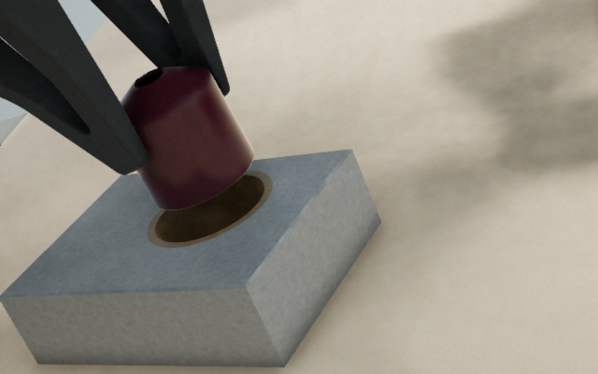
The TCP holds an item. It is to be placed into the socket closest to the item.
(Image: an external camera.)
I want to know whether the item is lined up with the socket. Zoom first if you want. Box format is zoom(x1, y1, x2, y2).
zoom(20, 0, 310, 290)
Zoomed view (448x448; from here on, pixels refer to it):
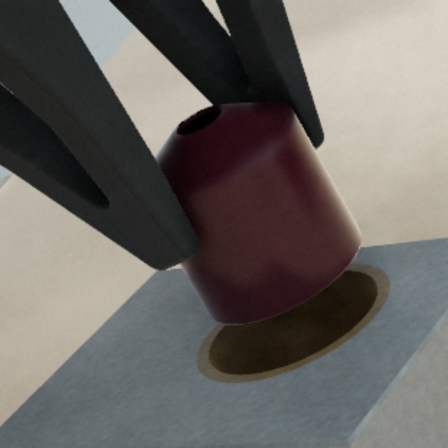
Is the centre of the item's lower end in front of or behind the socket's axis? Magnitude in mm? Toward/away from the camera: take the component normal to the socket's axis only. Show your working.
Bottom at [284, 272], socket at [292, 321]
Gap along the axis ≈ 6.1 mm
Pushed straight in, it lands at [298, 300]
Its miss has a component of 15.7 px away from the viewer
Scale that way ≈ 2.28 px/mm
Offset = 15.7 / 2.28 = 6.9 mm
Answer: behind, 6.9 mm
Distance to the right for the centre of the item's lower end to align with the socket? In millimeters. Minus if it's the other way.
-2.4
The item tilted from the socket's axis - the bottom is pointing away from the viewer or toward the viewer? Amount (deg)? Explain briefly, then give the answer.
If it were straight, the item would be seen about 68° from end-on
It's seen about 66° from end-on
Its rear end leans 68 - 66 = 2° toward the viewer, so its bottom points away from the viewer
Answer: away, 2 deg
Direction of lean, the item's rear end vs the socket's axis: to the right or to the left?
left
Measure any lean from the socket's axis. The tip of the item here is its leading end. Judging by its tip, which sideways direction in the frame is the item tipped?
Right
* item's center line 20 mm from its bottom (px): [231, 178]
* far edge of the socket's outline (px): [277, 288]
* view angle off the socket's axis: 66 deg
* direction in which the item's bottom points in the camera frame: [0.41, 0.79, 0.45]
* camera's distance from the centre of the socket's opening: 30.5 cm
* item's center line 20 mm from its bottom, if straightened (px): [238, 174]
